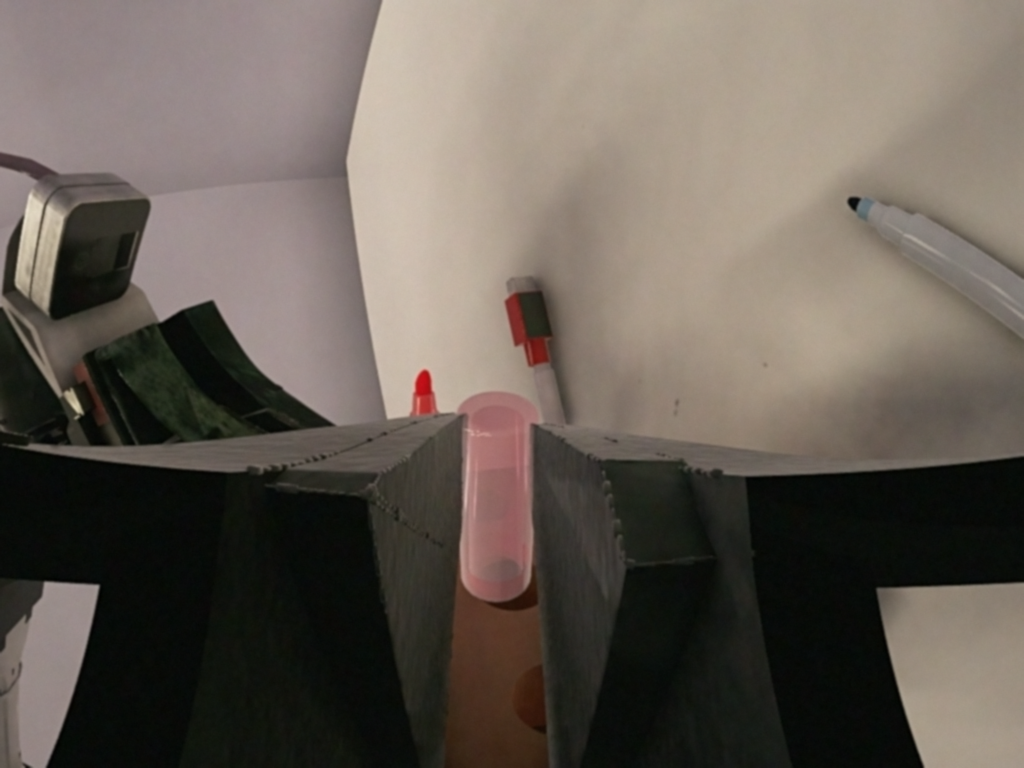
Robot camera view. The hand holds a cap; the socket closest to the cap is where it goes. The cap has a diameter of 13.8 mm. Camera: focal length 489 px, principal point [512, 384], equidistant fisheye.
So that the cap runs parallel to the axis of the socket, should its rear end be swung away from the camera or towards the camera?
away
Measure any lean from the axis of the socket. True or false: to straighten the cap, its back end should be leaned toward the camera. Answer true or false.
false
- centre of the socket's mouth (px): [512, 583]
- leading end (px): [495, 574]
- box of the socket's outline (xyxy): [474, 559, 549, 610]
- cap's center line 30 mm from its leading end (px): [496, 456]
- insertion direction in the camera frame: [-0.03, 0.93, 0.36]
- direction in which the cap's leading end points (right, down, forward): [-0.03, 0.88, 0.48]
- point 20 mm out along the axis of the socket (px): [515, 505]
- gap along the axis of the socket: 2.6 mm
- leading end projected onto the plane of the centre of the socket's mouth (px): [495, 584]
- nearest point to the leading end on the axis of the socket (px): [512, 574]
